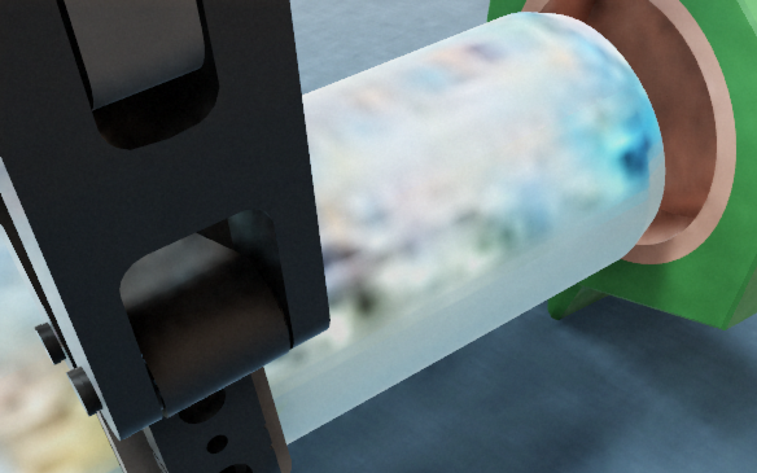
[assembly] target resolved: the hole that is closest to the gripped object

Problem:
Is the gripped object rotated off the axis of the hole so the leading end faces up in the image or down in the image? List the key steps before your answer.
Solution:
Leading end at [577, 131]
50 mm back along its center line: [378, 225]
If it were straight, that would be at [377, 208]
The difference has a component of 16.7 px down in the image
At about 5.33 px/mm, that's 16.7 / 5.33 = 3.1 mm
Its back end leans asin(3.1 / 50) = 4° that way, so its leading end points up in the image
Final answer: Up

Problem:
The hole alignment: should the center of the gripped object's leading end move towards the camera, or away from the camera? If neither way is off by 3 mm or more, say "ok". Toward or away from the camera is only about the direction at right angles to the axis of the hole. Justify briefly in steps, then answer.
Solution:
Leading end at [577, 131], hole at [609, 118]
Gap along the axis ≈ 4.8 mm
Pushed straight in, it lands at [593, 125]
Its miss has a component of 16.9 px away from the camera
Scale that way ≈ 3.15 px/mm
Offset = 16.9 / 3.15 = 5.4 mm
Final answer: Towards

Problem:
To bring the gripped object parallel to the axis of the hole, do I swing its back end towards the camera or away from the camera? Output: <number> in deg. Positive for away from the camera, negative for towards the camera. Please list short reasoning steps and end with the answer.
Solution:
If it were straight, the gripped object would be seen about 51° from end-on
It's seen about 54° from end-on
Its back end leans 54 - 51 = 3° away from the camera, so its leading end points towards the camera
Final answer: -3
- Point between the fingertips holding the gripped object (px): [140, 376]
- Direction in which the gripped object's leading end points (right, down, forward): [0.82, -0.41, 0.40]
